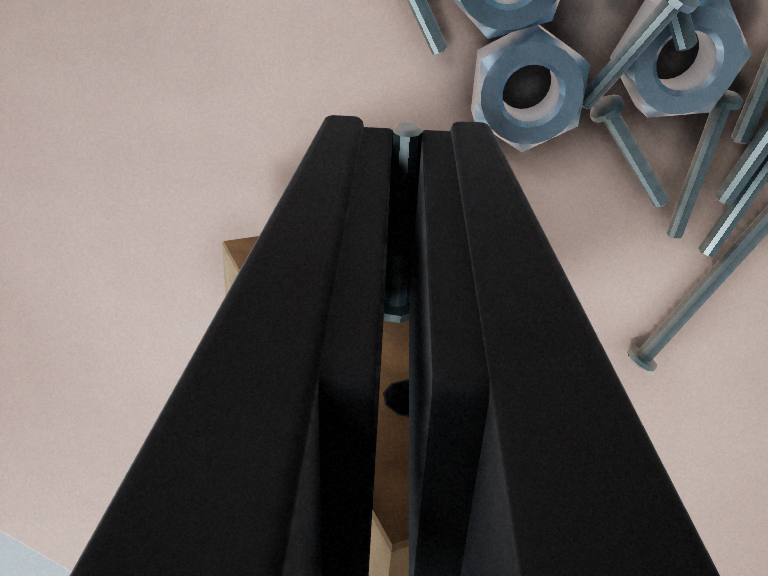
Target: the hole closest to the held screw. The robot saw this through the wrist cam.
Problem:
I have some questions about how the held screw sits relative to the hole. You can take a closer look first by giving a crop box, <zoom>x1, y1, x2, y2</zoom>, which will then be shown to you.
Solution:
<zoom>160, 100, 590, 530</zoom>
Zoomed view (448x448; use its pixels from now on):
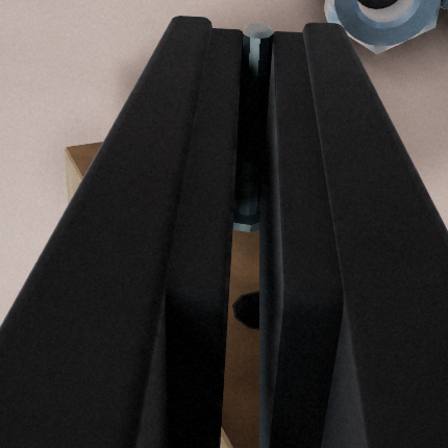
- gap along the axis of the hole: 12 mm
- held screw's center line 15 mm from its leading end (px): (252,115)
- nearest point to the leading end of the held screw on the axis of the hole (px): (271,233)
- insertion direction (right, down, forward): [-0.07, 0.85, 0.52]
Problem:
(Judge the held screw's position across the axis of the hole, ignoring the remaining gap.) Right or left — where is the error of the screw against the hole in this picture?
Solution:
Left
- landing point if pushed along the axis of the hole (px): (238,300)
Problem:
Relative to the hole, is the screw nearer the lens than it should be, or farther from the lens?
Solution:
Farther
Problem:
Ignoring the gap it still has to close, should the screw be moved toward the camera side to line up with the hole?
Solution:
Yes
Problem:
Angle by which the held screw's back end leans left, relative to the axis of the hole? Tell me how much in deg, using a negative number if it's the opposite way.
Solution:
1.4
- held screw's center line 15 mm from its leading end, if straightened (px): (257,106)
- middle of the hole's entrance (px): (262,310)
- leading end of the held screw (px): (245,223)
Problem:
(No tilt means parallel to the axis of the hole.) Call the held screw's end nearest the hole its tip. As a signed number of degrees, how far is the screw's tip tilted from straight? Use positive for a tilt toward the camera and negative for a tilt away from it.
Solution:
-8.0°
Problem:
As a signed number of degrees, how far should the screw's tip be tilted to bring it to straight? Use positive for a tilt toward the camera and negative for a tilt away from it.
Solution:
+8.0°
